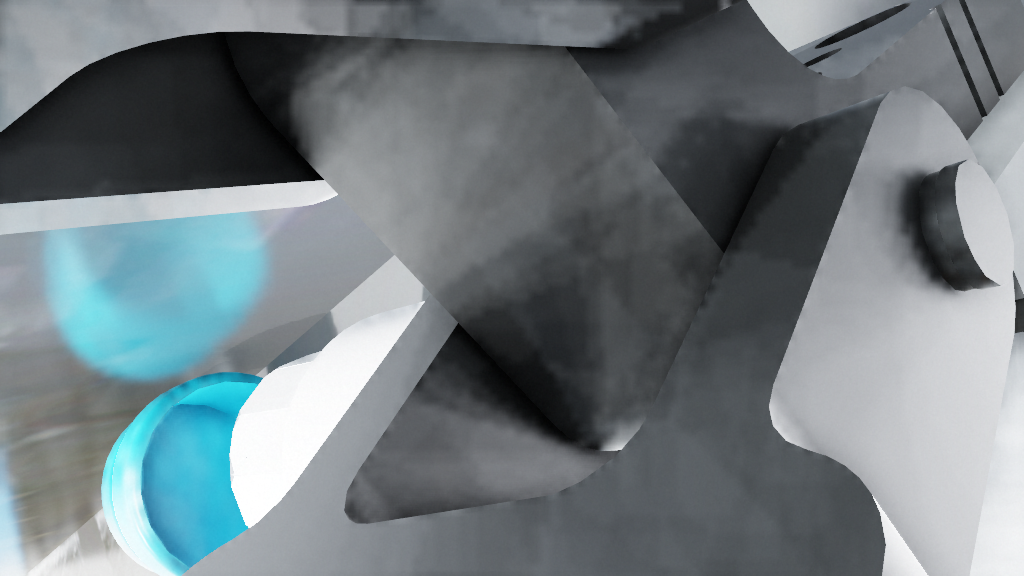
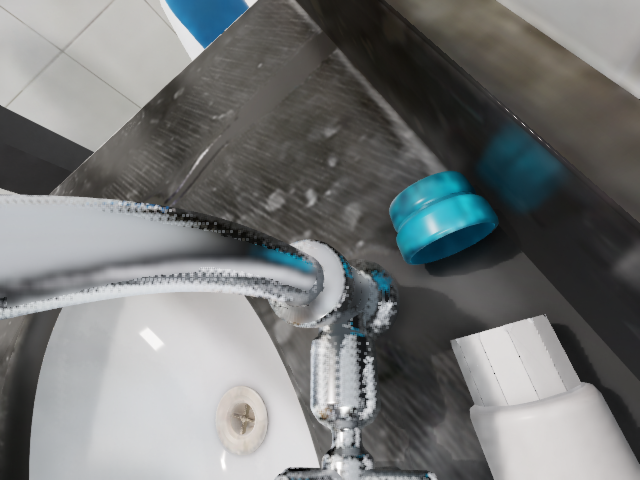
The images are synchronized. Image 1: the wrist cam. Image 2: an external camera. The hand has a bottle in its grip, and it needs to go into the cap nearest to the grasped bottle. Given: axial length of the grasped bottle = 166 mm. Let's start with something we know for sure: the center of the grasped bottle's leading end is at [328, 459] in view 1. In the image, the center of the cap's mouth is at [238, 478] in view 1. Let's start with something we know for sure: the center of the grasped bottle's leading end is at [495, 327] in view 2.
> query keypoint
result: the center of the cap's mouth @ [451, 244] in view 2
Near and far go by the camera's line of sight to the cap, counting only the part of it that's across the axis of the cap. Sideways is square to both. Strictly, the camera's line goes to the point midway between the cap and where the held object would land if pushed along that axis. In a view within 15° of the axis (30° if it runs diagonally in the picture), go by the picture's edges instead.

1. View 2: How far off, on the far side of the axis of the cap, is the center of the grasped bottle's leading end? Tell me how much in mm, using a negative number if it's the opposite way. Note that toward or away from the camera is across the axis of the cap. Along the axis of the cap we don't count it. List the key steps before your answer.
View 2: leading end at [495, 327], cap at [451, 244]
View 1: leading end at [328, 459], cap at [238, 478]
Let g be the gap along the axis, d the offset away from view 2's camera, and s the offset to the right in view 2
s ≈ 0.2 mm
In view 2 it looks 33.8 mm out along the axis: 0.97 g + 0.23 d = 33.8
In view 1 it looks 14.0 mm out along the axis: 0.4 g + 0.91 d - 0.13 s = 14.0
Solving: g = 34.8 mm, d = 0.1 mm
Final answer: 0.1
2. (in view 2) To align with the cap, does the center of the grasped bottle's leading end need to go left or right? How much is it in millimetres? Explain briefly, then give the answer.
Leading end at [495, 327], cap at [451, 244]
Gap along the axis ≈ 34.7 mm
Pushed straight in, it lands at [451, 244]
Its miss has a component of 0.5 px right
Scale that way ≈ 2.6 px/mm
Offset = 0.5 / 2.6 = 0.2 mm
Final answer: Left, 0.2 mm
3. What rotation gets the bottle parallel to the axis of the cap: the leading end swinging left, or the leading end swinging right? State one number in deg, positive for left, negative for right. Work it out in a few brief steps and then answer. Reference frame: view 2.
Leading end at [495, 327]
30 mm back along its center line: [536, 417]
If it were straight, that would be at [541, 415]
The difference has a component of 5.6 px left
At about 3.28 px/mm, that's 5.6 / 3.28 = 1.7 mm
Its rear end leans asin(1.7 / 30) = 3° that way, so its leading end points right
Final answer: 3
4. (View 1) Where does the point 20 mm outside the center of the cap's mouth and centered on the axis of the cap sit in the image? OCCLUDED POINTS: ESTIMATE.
[286, 468]
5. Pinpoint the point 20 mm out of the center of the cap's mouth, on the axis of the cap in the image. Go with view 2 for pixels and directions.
[475, 290]
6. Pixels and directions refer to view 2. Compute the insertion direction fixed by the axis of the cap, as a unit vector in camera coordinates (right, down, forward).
[-0.30, -0.87, 0.39]
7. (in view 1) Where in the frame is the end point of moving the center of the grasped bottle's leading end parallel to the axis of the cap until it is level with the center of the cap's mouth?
[239, 476]
